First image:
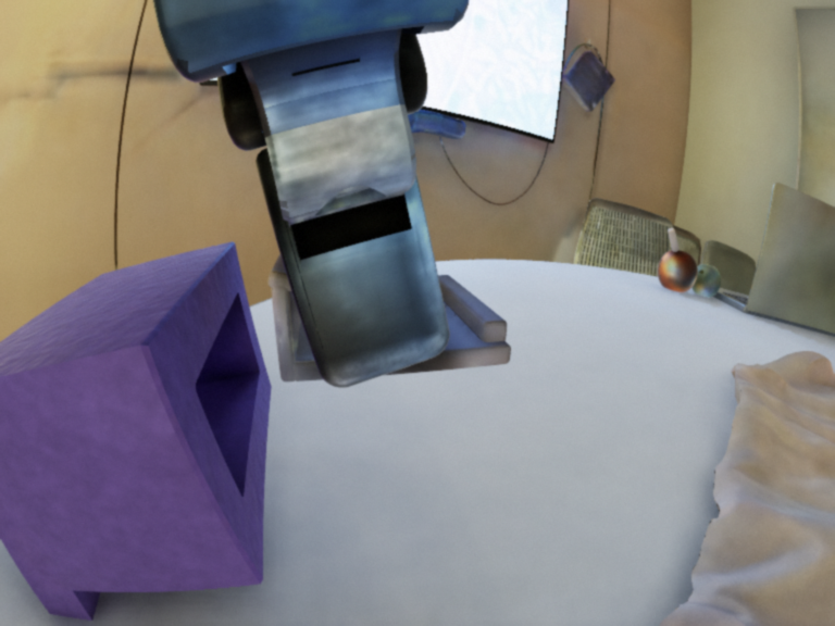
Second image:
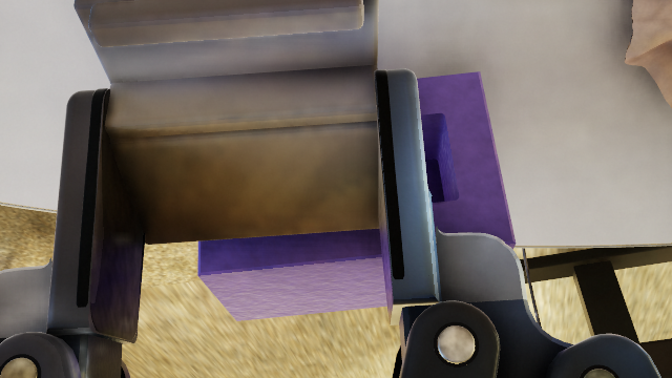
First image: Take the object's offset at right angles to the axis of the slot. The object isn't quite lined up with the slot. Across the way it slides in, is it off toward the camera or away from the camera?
away
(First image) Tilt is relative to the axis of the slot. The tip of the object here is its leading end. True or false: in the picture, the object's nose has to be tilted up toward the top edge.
False
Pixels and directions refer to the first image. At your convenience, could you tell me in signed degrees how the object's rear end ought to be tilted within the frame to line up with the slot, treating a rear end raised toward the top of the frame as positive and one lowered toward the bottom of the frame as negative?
+8°
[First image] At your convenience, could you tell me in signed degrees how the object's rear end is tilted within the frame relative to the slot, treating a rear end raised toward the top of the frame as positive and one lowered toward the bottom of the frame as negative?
-8°
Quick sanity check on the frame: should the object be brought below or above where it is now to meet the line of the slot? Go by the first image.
Below
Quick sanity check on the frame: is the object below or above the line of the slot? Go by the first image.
Above
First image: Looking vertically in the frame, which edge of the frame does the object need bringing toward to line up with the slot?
The bottom edge
